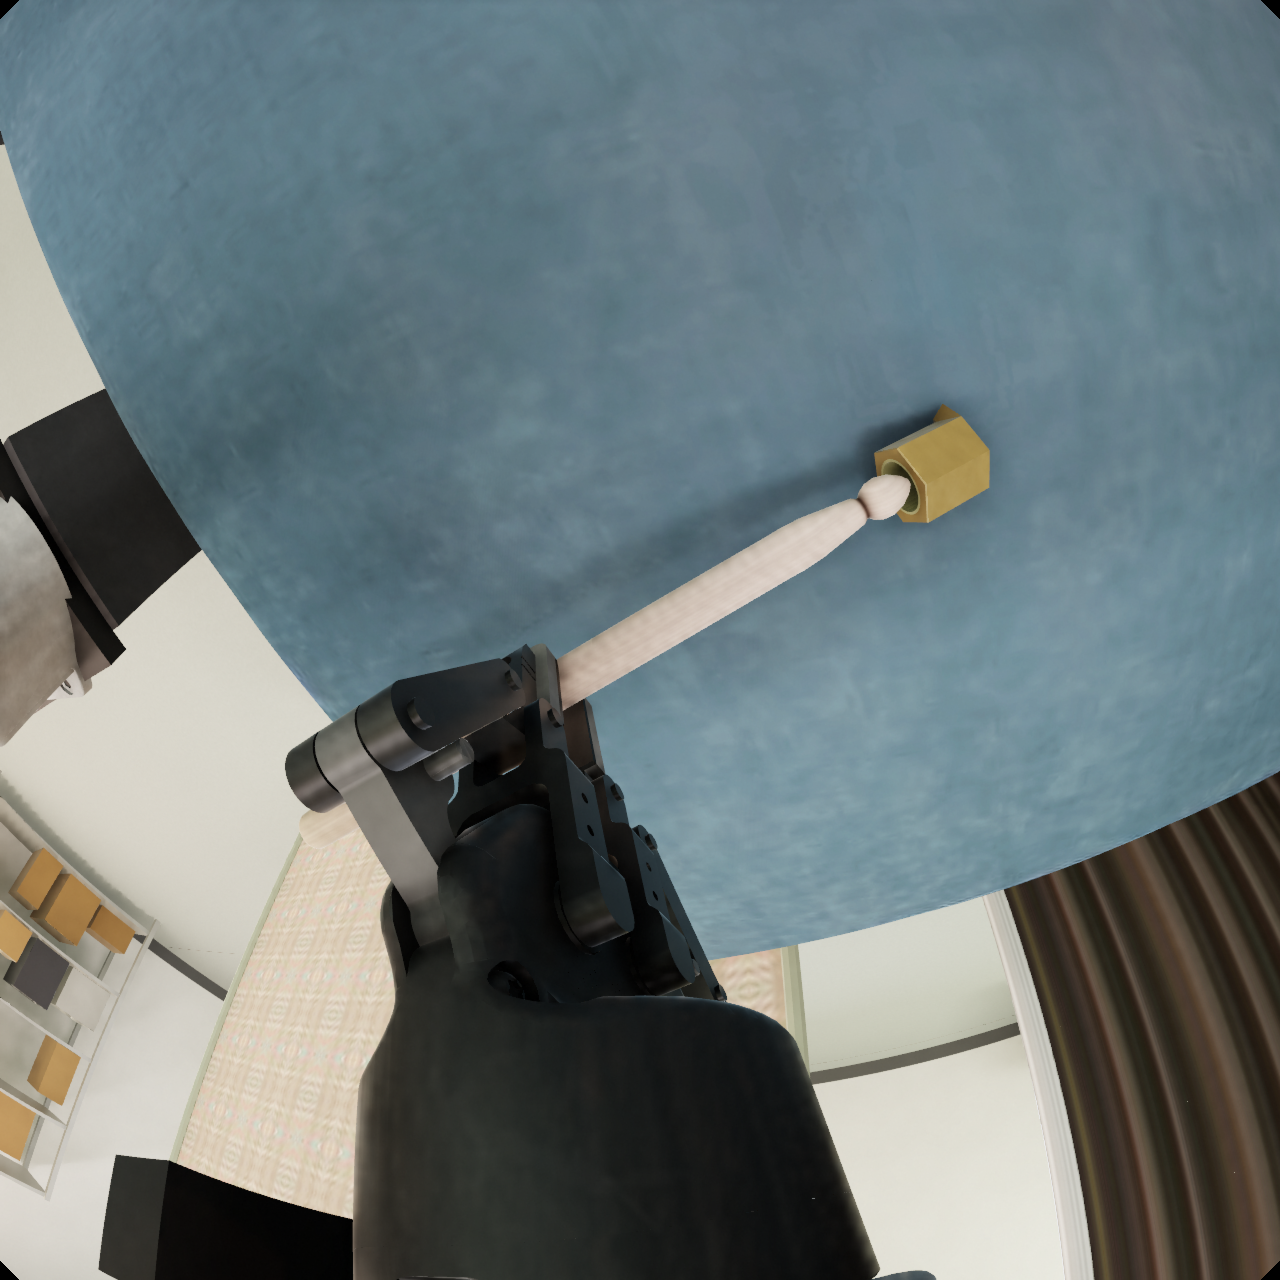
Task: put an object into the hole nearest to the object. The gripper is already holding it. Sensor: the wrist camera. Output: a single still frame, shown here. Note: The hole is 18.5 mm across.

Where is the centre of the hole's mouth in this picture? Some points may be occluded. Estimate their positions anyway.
x=900, y=487
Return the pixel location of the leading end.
x=909, y=481
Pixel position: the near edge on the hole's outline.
x=912, y=480
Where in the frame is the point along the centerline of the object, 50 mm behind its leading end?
x=783, y=556
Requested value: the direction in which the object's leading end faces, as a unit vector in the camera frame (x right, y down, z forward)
[0.86, -0.51, -0.07]
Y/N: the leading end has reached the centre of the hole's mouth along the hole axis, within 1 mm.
yes
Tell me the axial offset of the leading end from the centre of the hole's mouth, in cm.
0.03 cm
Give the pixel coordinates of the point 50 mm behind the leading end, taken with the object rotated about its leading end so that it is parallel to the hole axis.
x=783, y=548
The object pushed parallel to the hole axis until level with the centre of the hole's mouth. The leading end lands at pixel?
x=909, y=481
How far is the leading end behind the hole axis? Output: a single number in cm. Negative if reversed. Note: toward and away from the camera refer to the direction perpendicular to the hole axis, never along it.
-0.74
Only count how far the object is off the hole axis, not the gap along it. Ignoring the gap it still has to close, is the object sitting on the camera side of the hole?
Yes
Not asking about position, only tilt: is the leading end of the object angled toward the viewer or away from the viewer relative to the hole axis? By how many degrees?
toward, 6 degrees
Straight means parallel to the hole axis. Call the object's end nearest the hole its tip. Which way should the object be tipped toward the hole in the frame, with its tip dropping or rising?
dropping
